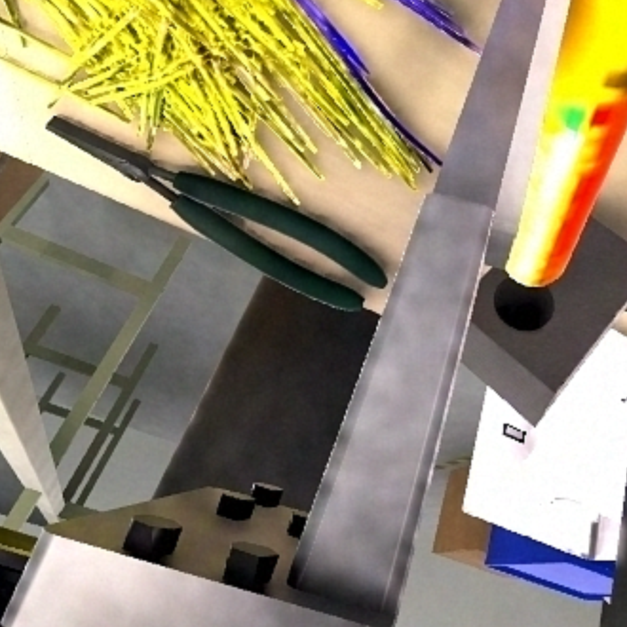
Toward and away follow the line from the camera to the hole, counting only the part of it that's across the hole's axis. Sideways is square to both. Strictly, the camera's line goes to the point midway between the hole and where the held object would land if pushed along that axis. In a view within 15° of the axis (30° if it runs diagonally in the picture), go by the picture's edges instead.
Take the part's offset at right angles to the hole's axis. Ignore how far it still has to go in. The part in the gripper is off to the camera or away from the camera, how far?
To the camera, 5.7 mm.

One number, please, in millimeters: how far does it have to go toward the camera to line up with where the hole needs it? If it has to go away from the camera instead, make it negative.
-5.7 mm

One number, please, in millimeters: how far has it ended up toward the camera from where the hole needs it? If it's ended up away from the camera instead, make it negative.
+5.7 mm

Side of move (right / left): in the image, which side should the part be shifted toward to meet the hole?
Right

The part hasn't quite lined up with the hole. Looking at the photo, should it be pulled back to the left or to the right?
It should be pulled back to the right.
